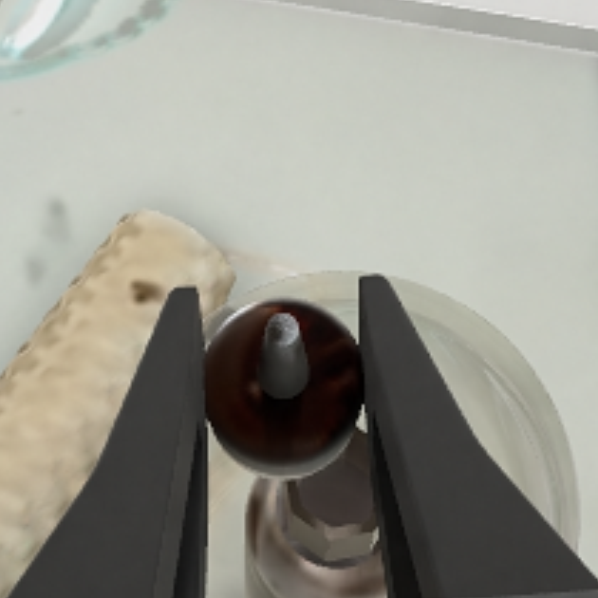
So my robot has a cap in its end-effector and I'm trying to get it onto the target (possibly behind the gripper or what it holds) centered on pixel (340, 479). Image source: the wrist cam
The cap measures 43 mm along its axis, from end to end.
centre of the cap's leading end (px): (283, 398)
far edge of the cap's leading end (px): (291, 320)
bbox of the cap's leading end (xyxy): [206, 320, 360, 481]
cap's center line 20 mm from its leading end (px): (282, 370)
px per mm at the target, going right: 7.3
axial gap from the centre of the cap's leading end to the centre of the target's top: 11.7 mm
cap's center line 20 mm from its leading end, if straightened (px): (286, 334)

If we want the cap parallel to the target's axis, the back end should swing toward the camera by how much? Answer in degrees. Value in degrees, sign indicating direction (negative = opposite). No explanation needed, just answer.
-12

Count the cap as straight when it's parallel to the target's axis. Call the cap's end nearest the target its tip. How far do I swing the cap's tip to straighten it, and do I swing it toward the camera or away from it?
12°, toward the camera

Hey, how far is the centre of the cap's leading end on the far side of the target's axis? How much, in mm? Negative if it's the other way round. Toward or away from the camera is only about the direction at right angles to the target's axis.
5.7

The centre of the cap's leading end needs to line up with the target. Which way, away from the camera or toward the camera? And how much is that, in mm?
5.7 mm toward
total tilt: 12 degrees
